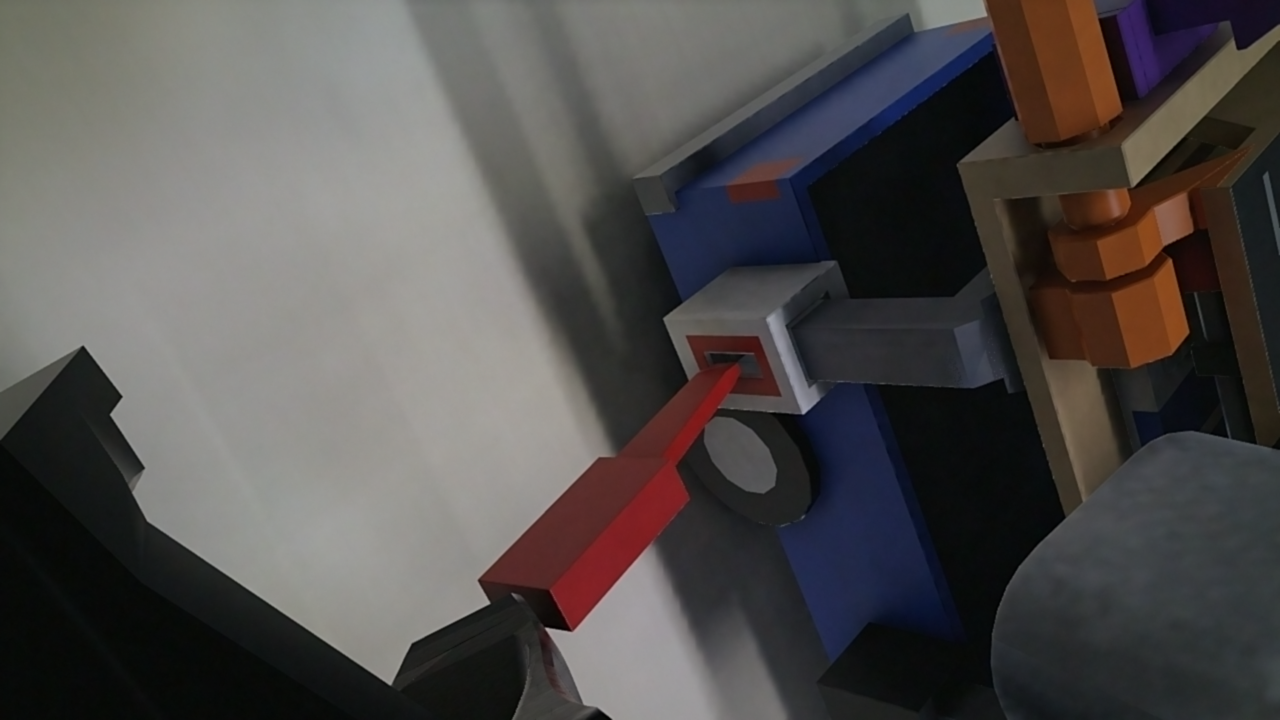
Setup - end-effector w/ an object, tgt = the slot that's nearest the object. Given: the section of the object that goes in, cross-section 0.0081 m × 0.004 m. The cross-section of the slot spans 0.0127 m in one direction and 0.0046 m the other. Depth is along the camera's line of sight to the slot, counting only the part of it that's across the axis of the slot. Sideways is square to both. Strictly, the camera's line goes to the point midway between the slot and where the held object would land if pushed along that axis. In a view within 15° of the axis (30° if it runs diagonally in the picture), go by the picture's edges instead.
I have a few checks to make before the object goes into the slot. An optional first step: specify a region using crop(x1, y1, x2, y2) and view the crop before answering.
crop(590, 290, 780, 480)
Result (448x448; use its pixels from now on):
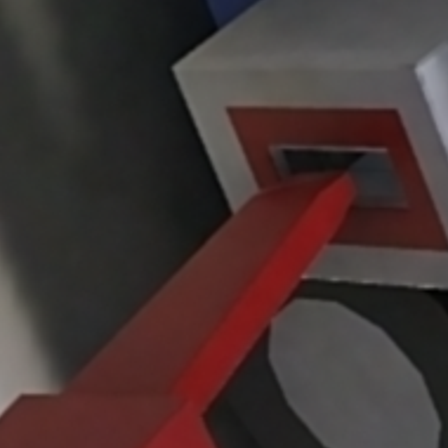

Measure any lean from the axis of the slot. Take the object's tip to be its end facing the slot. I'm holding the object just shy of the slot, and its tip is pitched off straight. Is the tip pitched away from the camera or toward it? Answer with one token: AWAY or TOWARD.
AWAY

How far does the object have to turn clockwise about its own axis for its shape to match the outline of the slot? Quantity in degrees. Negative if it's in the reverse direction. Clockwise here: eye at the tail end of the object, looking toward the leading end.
0

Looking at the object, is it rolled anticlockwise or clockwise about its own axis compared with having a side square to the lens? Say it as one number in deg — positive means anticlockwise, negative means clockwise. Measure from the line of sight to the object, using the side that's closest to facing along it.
-33

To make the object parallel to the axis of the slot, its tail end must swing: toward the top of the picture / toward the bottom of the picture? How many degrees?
6° up

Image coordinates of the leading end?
(325, 181)

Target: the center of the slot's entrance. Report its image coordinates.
(336, 177)

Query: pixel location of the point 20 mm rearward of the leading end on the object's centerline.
(199, 314)

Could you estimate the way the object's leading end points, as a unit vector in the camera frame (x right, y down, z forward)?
[0.56, -0.54, 0.63]

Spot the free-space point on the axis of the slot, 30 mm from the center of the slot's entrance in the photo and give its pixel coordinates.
(104, 363)

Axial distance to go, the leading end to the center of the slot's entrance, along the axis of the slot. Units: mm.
1.3 mm

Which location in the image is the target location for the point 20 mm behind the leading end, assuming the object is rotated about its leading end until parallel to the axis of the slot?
(173, 302)

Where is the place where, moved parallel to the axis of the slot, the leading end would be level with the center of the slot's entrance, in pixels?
(335, 173)

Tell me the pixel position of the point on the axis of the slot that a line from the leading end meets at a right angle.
(327, 185)
